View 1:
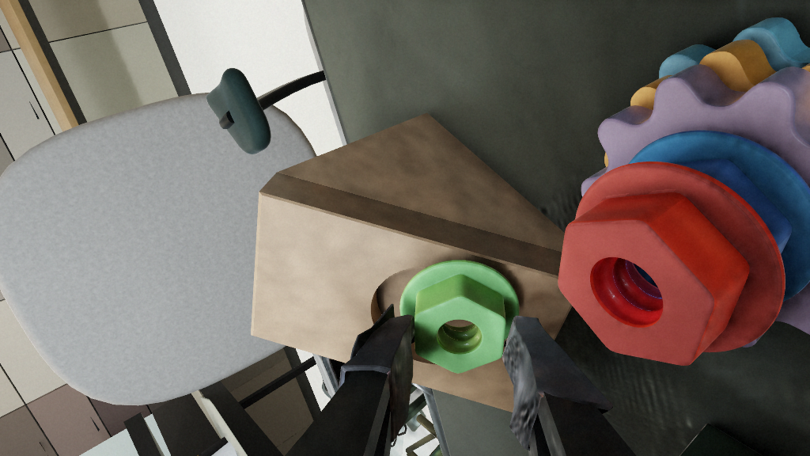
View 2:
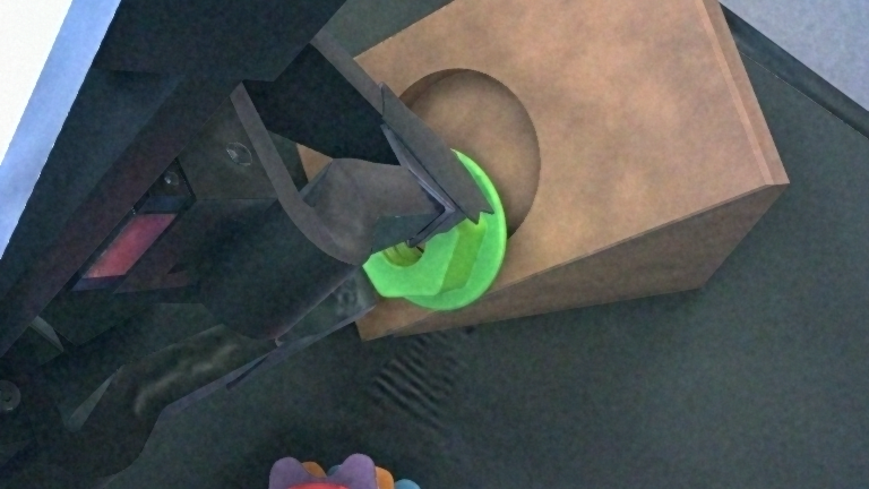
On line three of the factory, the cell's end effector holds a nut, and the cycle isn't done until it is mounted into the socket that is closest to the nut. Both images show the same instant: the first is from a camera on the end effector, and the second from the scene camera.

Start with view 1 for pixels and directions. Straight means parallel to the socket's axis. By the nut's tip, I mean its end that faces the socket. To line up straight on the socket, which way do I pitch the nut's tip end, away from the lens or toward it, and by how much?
Toward the lens, 3°

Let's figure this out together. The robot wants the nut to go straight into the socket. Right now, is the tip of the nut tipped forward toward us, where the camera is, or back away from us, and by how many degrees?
Back away from us, 3 degrees.

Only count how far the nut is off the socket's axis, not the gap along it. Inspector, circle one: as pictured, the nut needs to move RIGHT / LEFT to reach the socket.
Left

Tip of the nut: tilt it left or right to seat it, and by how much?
Right by 6°

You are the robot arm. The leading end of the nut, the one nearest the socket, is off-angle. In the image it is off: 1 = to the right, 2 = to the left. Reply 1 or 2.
2

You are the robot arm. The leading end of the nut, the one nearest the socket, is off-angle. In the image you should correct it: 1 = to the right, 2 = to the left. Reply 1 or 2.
1

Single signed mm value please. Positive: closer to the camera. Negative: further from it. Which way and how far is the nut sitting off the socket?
11.0

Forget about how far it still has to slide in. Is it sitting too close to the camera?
Yes
